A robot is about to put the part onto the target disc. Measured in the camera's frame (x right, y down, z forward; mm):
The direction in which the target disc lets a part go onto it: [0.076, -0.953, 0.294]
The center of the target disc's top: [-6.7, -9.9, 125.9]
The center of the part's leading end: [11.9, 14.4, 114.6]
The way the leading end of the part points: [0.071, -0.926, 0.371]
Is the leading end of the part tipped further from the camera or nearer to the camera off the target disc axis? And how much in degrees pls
Further, 5°
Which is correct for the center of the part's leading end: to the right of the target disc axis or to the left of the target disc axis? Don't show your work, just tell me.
Right
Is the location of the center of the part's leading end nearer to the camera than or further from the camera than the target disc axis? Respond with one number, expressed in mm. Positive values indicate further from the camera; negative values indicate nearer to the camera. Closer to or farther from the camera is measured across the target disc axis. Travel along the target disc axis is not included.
-3.7
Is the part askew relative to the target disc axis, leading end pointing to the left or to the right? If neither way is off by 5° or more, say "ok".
ok
